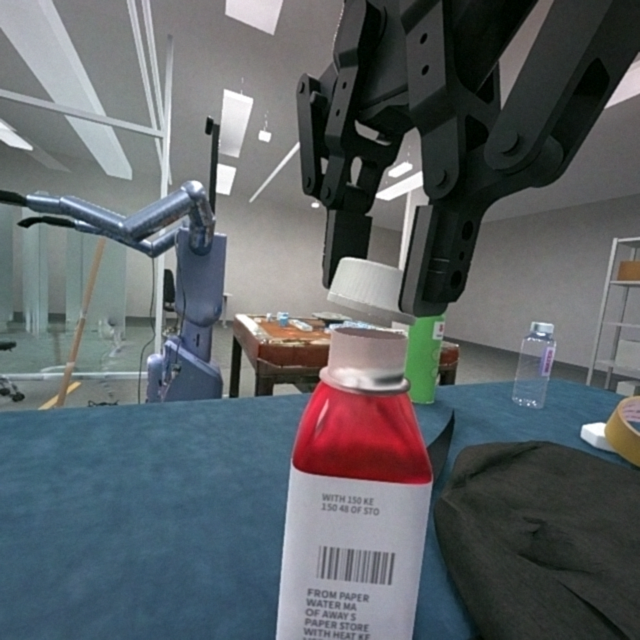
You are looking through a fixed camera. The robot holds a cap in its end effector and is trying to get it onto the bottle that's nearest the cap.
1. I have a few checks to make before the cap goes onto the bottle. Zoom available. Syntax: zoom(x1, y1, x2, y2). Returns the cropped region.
zoom(290, 240, 450, 400)
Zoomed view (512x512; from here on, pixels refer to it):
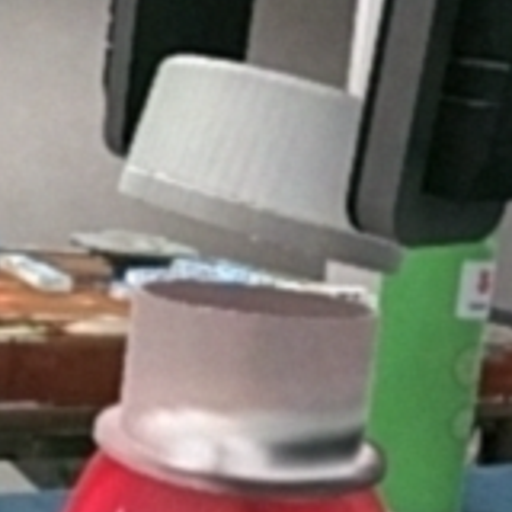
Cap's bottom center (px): (255, 231)
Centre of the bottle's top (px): (255, 296)
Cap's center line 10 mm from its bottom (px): (277, 163)
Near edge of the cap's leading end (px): (254, 238)
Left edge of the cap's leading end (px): (117, 189)
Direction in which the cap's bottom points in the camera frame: [-0.29, 0.95, 0.12]
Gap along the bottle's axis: 8.9 mm
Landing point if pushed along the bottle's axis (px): (248, 293)
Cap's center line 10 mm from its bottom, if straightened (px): (263, 160)
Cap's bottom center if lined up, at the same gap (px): (262, 233)
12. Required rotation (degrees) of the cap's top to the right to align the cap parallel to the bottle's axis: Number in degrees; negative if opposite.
-11.2
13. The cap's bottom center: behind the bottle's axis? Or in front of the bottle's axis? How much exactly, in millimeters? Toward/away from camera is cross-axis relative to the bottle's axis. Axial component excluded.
Hard to tell from this view: somewhere between 6.0 mm in front and 9.0 mm behind. A closer look or another angle would help.
